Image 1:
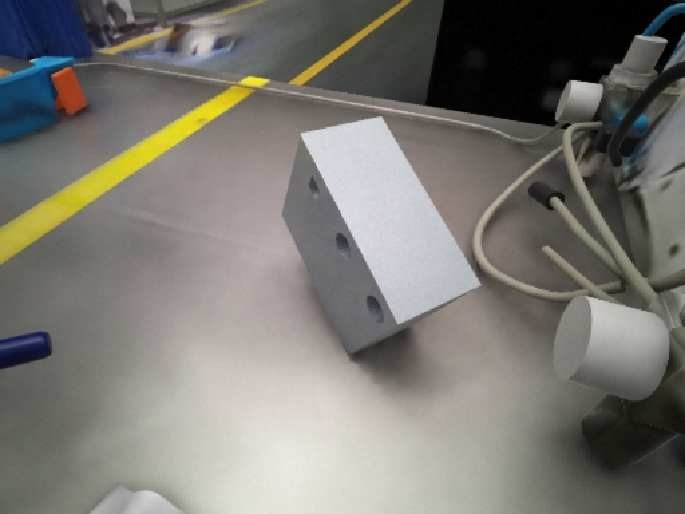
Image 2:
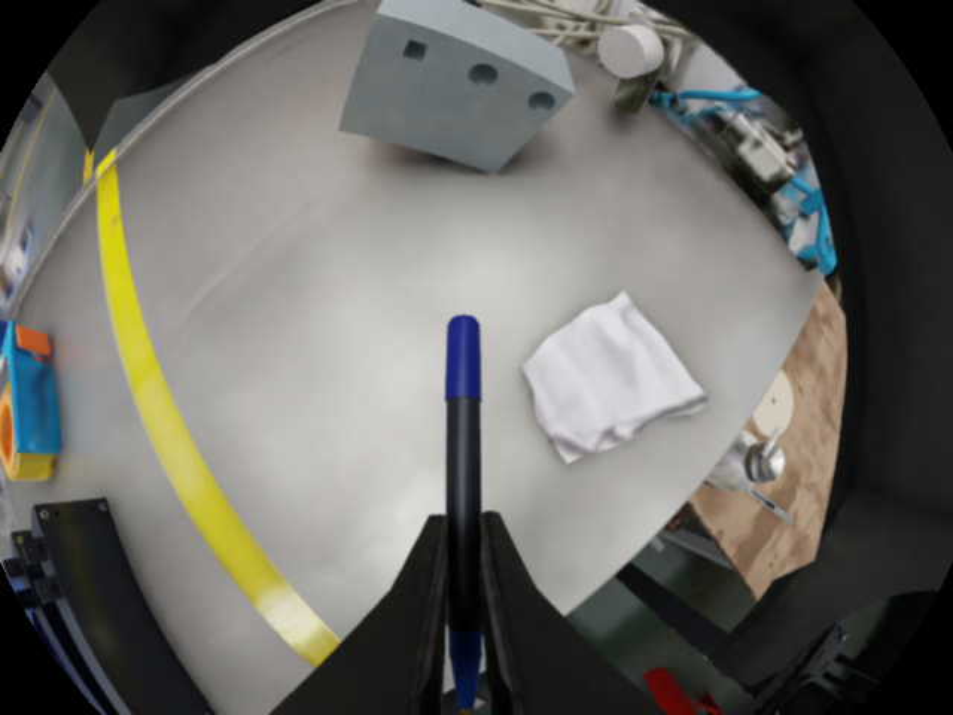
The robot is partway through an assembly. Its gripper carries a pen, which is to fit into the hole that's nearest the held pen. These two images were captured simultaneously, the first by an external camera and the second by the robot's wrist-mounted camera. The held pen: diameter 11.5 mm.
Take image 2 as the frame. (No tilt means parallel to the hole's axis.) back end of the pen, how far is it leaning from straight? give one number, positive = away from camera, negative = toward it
-11°

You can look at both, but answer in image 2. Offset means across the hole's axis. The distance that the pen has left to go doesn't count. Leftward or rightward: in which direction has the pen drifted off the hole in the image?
Leftward

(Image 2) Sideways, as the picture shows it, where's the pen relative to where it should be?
Too far left

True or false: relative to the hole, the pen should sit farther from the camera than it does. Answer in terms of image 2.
False

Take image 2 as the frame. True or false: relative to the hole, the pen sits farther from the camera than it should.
True

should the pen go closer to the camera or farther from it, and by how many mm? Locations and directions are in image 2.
closer to the camera, 3.3 mm
